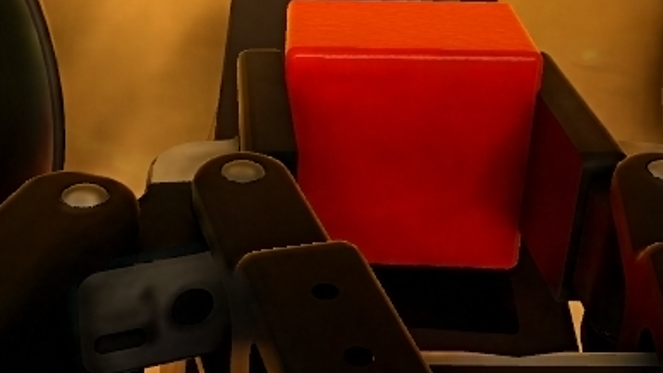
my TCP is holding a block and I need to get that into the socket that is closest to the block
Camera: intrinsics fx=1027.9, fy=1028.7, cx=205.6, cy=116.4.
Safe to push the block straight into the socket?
No. Swing the block's back end 5 degrees right and 16 degrees to the near side, pivoting on its leading end. Then slide it straight in.
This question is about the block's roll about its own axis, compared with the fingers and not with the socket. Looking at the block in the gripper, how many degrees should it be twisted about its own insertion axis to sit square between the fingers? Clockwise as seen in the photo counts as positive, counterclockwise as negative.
-4°
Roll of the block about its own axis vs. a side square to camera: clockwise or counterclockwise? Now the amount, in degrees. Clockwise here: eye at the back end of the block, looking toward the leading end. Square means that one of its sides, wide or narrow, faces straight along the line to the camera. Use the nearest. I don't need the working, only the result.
Counterclockwise, 6 degrees
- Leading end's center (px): (391, 227)
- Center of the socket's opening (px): (383, 254)
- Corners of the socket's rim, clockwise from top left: (265, 184), (496, 198), (521, 335), (256, 316)
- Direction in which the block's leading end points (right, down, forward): [0.01, 0.92, 0.40]
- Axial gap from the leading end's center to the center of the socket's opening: 6.8 mm
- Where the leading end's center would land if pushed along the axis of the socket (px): (387, 255)
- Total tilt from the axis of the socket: 17 degrees
